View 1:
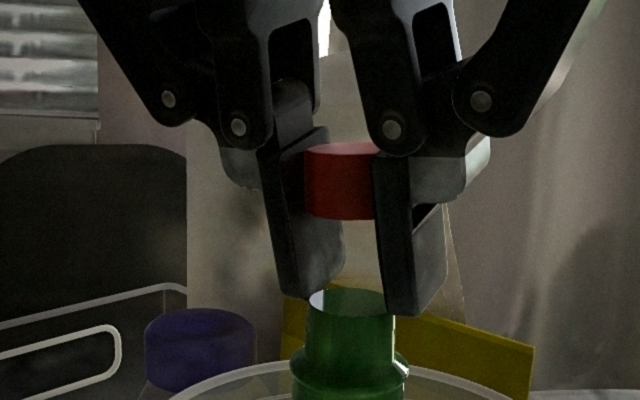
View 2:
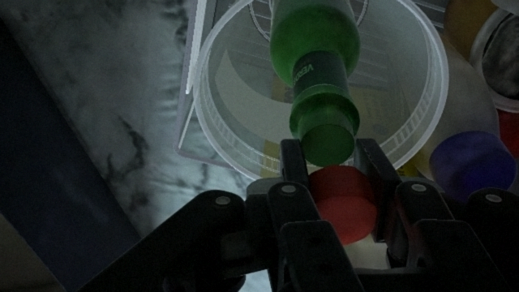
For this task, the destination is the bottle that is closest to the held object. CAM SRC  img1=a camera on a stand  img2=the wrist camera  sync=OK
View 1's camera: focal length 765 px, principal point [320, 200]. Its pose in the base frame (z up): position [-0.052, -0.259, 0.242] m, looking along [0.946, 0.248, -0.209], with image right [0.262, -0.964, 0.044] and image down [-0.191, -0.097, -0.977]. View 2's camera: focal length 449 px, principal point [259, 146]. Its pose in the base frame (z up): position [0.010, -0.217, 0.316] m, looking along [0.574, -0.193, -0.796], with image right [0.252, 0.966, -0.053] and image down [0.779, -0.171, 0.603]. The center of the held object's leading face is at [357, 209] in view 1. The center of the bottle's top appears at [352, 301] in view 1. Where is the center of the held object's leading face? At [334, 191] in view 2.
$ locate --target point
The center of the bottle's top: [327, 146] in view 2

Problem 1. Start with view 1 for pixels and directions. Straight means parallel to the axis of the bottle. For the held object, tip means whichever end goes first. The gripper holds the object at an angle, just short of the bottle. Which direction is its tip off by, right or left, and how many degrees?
Right, 5 degrees
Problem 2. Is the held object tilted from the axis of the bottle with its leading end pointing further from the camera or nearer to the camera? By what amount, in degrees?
Nearer, 1 degree
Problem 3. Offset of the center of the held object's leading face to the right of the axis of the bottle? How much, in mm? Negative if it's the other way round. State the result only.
+0.1
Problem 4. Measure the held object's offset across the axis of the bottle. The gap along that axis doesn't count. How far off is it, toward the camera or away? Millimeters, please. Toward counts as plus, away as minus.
-3.1 mm
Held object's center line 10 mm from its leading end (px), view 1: [356, 166]
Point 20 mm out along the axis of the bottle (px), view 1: [356, 217]
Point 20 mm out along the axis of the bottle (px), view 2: [331, 182]
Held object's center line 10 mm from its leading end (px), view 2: [339, 211]
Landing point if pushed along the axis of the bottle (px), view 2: [329, 152]
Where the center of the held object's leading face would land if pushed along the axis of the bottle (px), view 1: [352, 296]
